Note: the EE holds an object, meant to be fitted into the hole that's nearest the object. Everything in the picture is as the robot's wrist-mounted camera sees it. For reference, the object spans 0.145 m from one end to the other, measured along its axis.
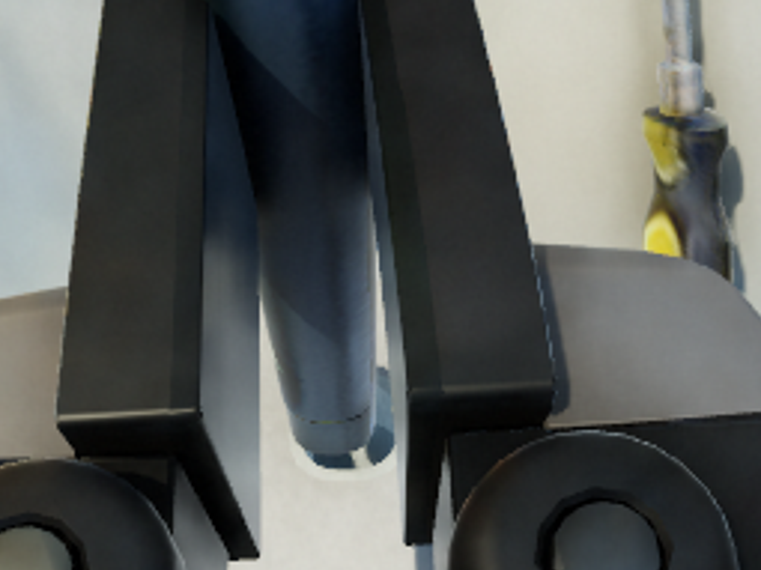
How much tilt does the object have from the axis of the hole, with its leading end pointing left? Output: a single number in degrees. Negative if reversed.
3
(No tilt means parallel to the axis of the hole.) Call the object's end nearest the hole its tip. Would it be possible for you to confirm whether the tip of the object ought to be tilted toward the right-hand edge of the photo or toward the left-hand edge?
It ought to be tilted toward the right-hand edge.
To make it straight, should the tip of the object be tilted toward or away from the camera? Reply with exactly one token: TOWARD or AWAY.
TOWARD
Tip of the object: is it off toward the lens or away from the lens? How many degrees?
Away from the lens, 3°
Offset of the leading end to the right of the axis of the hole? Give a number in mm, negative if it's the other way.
-2
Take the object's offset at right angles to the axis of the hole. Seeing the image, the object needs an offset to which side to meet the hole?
The right
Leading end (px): x=332, y=418
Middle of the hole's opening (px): x=348, y=425
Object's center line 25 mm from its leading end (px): x=322, y=323
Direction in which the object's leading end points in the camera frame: [0.17, 0.41, 0.90]
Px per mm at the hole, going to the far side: 7.0
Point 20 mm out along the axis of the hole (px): x=332, y=349
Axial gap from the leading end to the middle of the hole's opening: 3 mm
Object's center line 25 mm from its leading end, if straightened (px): x=307, y=314
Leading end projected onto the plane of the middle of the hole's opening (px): x=335, y=429
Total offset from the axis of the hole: 2 mm
